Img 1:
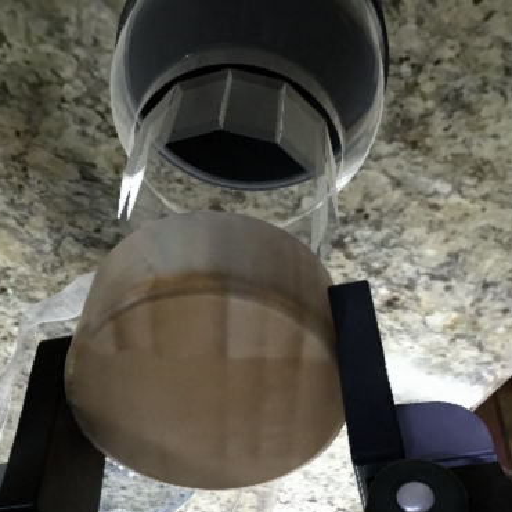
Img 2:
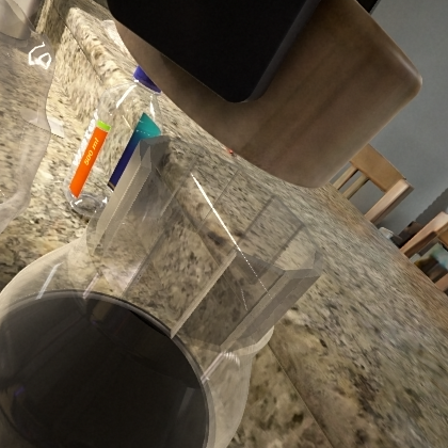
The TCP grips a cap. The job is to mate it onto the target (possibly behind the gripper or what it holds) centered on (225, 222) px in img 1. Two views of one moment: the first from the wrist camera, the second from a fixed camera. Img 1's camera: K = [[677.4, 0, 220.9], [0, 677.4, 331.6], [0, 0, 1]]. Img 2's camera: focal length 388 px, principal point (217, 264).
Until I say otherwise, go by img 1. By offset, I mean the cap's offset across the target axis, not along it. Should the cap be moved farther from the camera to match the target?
No
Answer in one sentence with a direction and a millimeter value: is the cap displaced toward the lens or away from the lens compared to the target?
It is displaced 14 mm away from the lens.
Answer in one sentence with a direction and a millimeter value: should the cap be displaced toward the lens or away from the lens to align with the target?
It should be displaced 14 mm toward the lens.
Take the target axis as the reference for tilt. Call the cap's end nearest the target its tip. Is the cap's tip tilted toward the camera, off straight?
No.
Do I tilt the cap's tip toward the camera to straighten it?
Yes.
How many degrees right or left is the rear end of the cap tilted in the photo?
2° right.
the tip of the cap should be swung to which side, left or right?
right
